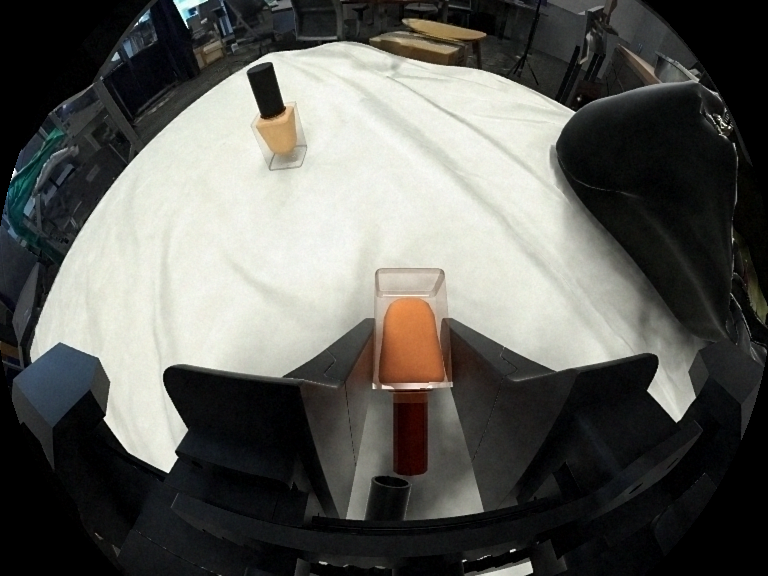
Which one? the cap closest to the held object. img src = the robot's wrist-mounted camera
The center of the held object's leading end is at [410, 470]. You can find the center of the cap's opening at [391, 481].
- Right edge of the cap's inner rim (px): [408, 483]
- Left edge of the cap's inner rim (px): [374, 478]
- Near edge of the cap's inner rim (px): [390, 486]
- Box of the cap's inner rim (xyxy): [374, 476, 408, 487]
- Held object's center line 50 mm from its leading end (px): [409, 343]
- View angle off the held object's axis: 73°
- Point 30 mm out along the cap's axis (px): [403, 414]
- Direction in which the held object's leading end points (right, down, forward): [0.00, 0.93, -0.37]
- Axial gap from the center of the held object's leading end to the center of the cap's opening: 9 mm
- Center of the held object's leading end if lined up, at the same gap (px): [394, 462]
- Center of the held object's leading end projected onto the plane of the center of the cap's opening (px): [406, 491]
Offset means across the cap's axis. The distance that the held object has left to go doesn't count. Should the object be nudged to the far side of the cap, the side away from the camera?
Yes
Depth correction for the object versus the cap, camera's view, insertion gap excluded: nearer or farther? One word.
farther
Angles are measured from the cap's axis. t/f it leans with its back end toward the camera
true
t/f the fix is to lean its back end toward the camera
false
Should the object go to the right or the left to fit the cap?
It should go to the left.
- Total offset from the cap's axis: 12 mm
